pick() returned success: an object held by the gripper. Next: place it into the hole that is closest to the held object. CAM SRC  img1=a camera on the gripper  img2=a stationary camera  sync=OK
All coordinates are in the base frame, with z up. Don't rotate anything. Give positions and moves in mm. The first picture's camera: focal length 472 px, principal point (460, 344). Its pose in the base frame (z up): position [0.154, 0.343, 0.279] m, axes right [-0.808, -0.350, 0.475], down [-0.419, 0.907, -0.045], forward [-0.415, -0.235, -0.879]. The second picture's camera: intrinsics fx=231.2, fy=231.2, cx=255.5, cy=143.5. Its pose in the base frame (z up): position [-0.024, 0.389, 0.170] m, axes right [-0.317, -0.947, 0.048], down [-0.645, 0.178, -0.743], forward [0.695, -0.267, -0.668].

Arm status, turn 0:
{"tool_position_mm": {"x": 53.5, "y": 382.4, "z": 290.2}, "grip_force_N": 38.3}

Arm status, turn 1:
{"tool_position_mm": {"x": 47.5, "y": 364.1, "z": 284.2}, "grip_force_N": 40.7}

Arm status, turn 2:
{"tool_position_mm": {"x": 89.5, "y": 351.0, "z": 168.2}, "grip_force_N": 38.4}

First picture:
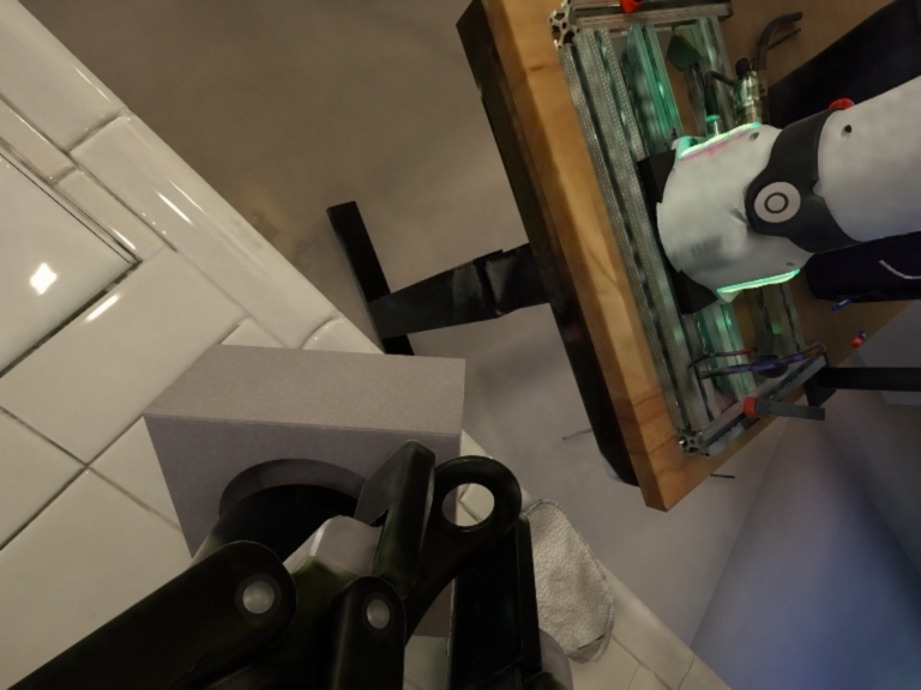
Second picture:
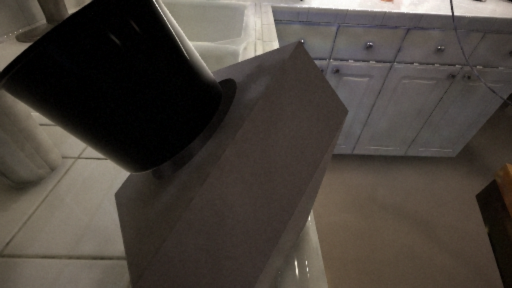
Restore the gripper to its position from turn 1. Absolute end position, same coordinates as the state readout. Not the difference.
{"x": 47.5, "y": 364.1, "z": 284.2}
